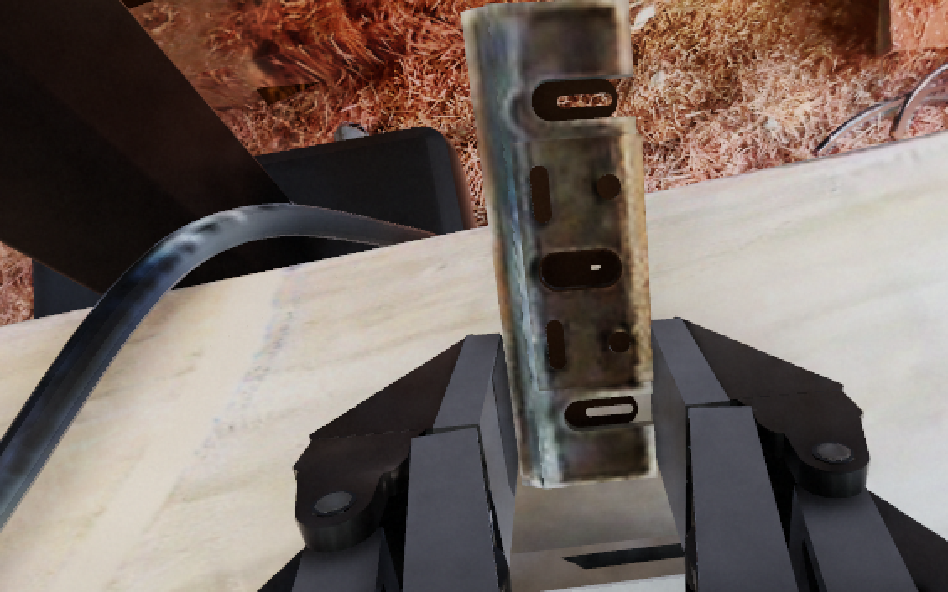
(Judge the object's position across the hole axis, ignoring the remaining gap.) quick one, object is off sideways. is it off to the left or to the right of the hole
to the left

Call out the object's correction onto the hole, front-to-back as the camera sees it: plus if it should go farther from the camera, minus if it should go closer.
-1.9 mm

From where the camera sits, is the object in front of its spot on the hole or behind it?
behind
